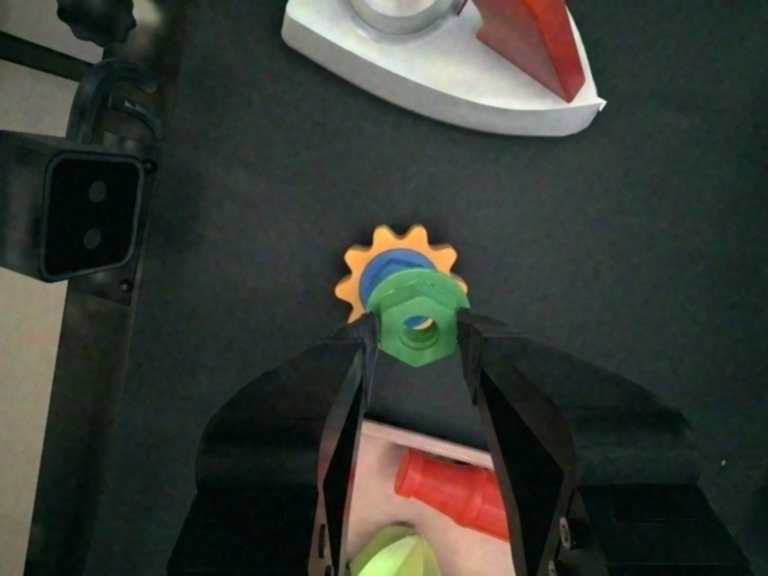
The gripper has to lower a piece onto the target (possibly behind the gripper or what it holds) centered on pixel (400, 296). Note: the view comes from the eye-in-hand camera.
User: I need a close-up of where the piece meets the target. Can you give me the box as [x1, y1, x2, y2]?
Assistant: [340, 200, 520, 380]
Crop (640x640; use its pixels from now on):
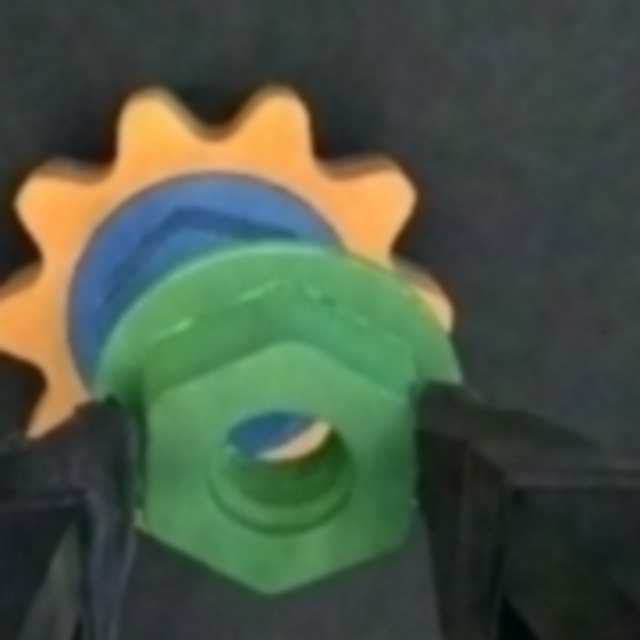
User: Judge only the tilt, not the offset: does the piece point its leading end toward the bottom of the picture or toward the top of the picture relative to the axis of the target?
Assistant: up
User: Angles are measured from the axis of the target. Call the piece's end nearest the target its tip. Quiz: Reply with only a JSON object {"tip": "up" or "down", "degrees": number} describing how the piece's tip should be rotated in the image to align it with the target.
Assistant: {"tip": "down", "degrees": 16}
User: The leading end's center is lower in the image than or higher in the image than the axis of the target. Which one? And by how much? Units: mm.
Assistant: higher, 0.8 mm
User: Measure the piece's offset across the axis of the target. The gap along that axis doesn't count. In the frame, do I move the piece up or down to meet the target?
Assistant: down
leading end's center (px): (275, 400)
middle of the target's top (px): (215, 343)
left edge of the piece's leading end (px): (93, 398)
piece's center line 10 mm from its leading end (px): (279, 460)
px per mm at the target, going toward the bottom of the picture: 8.9
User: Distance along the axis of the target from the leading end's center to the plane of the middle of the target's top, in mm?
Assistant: Unclear from nearly end-on: roughly 11 to 30 mm. A side view would help.
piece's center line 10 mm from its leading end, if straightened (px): (280, 432)
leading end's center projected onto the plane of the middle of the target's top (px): (267, 337)
